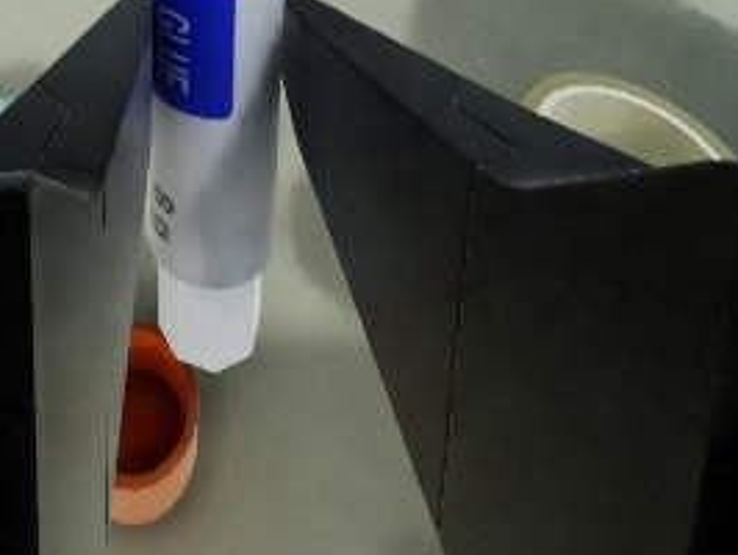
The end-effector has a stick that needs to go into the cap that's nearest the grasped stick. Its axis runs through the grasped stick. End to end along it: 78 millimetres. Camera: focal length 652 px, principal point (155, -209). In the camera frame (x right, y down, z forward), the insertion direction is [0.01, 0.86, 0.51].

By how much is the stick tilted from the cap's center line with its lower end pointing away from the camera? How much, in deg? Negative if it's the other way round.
-22
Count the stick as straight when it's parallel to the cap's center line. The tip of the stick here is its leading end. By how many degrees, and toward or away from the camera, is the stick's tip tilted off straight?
22 degrees, toward the camera.
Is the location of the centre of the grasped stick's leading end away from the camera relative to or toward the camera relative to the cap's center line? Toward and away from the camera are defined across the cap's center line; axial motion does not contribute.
away
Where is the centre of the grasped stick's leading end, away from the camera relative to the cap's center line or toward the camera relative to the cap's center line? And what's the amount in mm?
7.8 mm away
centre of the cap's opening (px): (133, 397)
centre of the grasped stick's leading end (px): (208, 320)
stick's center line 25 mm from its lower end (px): (211, 187)
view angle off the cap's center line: 17°
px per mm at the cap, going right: 6.1
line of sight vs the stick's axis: 42°
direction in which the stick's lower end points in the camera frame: [-0.01, 0.99, 0.16]
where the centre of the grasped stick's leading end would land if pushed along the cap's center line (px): (207, 340)
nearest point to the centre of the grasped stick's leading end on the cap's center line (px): (131, 378)
